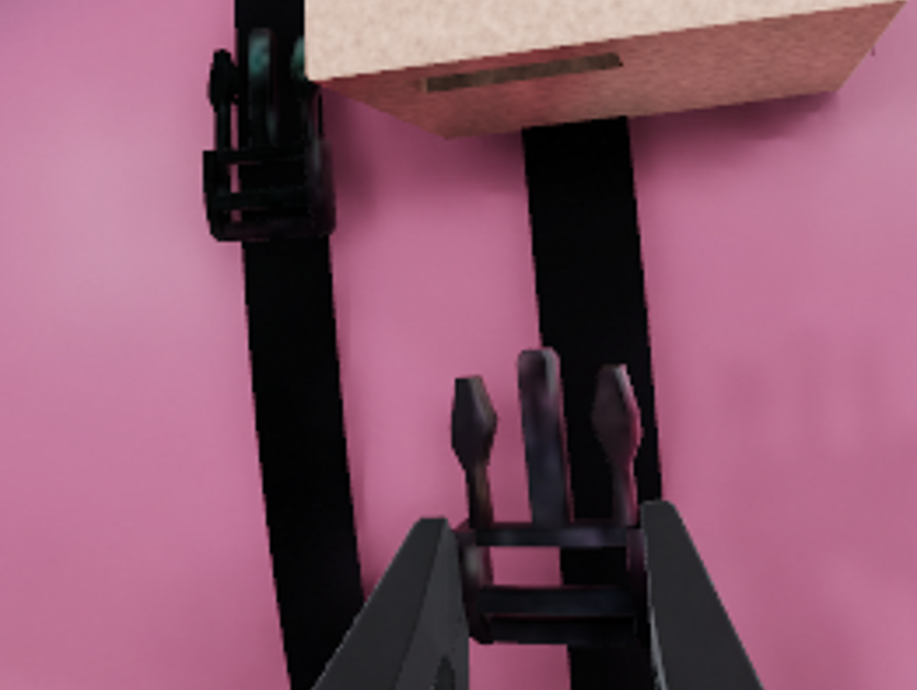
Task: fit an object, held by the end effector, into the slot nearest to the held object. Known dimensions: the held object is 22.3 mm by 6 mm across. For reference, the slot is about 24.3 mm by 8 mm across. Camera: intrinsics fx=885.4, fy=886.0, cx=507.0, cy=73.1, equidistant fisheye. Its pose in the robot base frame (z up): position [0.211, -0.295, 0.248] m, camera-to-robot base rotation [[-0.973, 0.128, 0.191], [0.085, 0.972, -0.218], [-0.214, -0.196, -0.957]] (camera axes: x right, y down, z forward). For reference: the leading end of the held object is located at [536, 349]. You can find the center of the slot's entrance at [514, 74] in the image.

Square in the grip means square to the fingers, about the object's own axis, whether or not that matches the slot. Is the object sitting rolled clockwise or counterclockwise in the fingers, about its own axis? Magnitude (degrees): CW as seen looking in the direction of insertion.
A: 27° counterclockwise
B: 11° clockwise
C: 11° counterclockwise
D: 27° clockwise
C

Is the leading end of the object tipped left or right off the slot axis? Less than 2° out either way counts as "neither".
neither

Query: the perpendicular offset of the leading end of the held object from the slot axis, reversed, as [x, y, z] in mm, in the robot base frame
[-0.3, 0.0, 0.2]

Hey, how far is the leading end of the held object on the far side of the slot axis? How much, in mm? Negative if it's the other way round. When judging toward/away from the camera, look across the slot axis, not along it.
0.2

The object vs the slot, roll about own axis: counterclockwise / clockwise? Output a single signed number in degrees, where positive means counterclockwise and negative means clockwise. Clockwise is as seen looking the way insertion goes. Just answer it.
5

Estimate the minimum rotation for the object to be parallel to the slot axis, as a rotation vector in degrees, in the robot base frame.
[0, 0, -1]

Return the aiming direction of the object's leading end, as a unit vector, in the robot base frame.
[0.01, -1.00, -0.01]

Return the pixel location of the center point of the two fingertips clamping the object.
[549, 539]

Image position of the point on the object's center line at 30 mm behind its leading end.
[560, 602]

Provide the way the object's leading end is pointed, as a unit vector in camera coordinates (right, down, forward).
[-0.09, -0.97, 0.23]

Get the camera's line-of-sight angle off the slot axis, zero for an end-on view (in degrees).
77°

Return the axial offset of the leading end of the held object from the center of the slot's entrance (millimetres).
31.0 mm

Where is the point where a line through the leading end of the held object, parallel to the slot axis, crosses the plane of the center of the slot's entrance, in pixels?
[512, 74]

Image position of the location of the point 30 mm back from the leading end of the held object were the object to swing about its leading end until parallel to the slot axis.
[558, 601]

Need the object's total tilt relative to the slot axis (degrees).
1°
